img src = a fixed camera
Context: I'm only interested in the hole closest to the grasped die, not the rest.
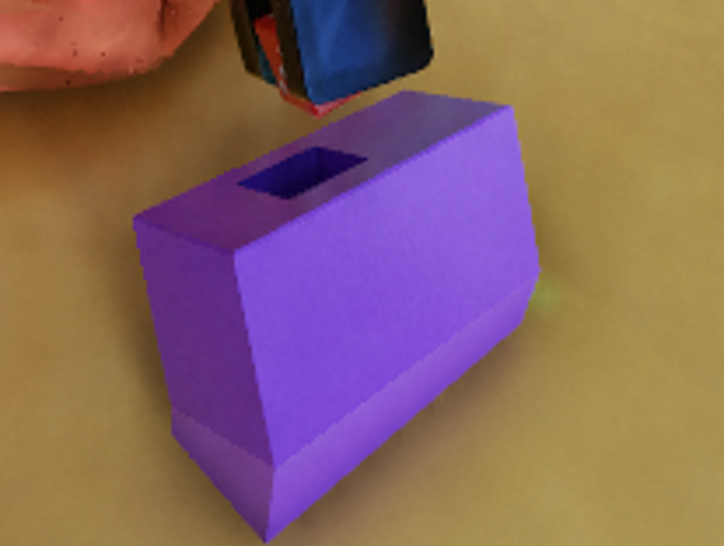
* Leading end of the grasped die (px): (341, 86)
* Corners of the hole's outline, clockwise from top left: (233, 184), (314, 145), (370, 158), (289, 200)
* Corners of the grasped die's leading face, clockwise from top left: (282, 101), (360, 56), (401, 71), (318, 121)
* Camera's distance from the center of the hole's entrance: 17.8 cm

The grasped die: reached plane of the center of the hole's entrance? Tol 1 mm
No
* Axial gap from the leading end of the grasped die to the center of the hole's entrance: 14 mm
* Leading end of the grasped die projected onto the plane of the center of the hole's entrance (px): (355, 167)

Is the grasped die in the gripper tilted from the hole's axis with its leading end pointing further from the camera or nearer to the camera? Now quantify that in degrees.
Further, 5°

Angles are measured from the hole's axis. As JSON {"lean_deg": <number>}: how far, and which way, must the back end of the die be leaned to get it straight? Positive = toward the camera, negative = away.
{"lean_deg": -5}

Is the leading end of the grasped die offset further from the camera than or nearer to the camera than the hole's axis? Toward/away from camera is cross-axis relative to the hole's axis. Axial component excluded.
Nearer

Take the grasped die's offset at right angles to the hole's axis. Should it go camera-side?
No.

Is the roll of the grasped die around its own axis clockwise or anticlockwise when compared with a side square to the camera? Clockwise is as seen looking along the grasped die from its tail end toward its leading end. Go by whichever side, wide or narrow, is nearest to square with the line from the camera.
Anticlockwise

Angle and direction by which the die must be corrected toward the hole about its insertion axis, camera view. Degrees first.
13° counterclockwise

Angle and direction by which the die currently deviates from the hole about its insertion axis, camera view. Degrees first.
13° clockwise

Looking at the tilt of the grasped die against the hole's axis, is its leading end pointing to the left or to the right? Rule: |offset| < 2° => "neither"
Right
